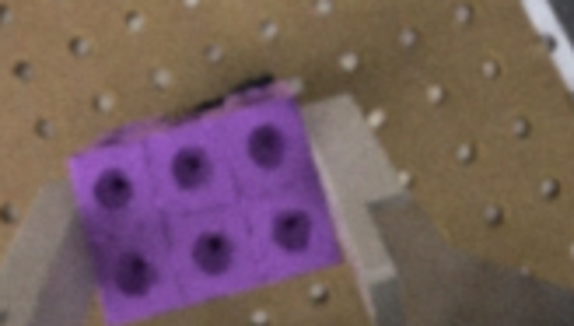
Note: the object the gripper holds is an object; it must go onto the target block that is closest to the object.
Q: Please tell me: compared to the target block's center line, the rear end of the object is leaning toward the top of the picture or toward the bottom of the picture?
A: Down

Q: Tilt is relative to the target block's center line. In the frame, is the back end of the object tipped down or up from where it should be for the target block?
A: down

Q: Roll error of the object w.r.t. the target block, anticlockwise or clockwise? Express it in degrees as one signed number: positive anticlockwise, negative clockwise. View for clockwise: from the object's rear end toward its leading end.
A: -10

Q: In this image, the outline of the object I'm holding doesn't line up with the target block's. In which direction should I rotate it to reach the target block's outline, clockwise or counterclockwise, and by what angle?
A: Counterclockwise, 10°.

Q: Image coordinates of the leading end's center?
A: (212, 169)

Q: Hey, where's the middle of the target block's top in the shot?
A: (222, 162)

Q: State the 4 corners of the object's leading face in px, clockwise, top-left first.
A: (105, 130), (285, 80), (322, 209), (138, 261)

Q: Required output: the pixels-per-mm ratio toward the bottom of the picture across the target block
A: 3.1

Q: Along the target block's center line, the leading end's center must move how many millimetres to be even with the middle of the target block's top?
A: Can't tell exactly from nearly end-on: probably 3 to 25 mm. A side view would settle it.

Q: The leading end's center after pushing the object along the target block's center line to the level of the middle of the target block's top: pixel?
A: (214, 161)

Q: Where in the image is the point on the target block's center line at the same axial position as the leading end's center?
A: (221, 170)
